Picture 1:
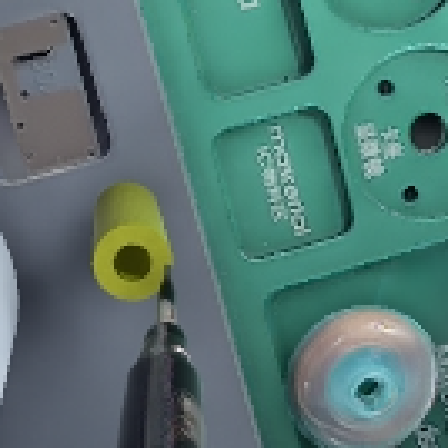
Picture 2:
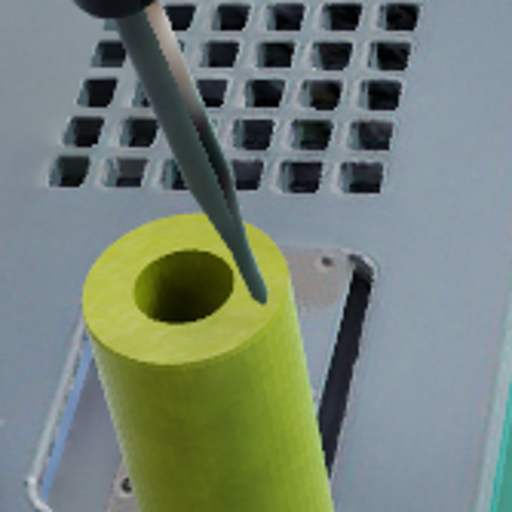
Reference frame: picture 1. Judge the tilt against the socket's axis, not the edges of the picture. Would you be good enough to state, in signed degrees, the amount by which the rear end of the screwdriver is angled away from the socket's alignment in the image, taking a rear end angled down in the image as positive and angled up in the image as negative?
+7°
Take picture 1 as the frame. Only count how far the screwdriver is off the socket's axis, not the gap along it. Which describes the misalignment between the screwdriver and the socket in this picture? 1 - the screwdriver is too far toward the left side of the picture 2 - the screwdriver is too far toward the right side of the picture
2
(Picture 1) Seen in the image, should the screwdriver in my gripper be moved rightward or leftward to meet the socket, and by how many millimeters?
Leftward, 7.2 mm
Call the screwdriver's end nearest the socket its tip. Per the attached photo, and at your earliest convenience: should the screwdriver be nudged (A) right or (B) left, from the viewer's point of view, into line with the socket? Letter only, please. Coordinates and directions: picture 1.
B
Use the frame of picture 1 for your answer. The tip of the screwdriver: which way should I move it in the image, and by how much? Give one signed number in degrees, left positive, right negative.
4°
